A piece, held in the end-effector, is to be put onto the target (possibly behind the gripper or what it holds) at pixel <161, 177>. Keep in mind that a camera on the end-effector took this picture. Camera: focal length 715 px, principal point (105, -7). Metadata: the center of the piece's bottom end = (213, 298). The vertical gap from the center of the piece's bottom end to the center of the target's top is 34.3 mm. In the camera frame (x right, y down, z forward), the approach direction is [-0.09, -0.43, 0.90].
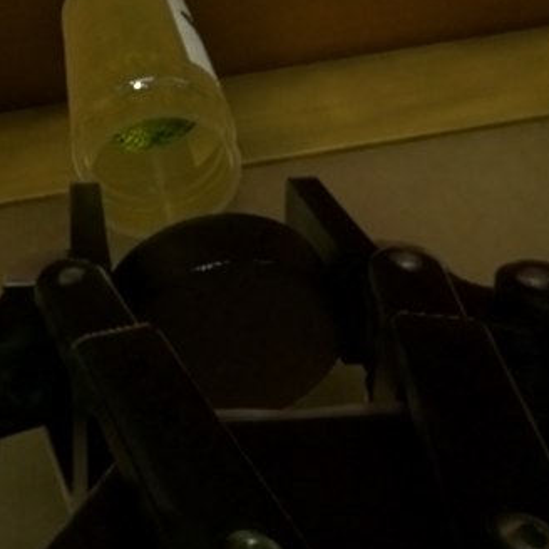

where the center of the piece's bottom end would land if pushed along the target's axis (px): (181, 181)
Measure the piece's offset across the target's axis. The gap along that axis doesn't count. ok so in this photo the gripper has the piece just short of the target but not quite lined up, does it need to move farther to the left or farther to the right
farther to the left
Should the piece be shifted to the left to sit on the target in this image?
Yes
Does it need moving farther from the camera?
No.
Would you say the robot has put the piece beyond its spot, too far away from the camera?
Yes
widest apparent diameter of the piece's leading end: 226 px
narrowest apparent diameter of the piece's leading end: 157 px
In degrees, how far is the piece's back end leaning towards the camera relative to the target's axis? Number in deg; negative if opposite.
0
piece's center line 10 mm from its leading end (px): (226, 342)
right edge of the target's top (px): (241, 157)
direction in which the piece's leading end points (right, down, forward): [-0.09, -0.43, 0.90]
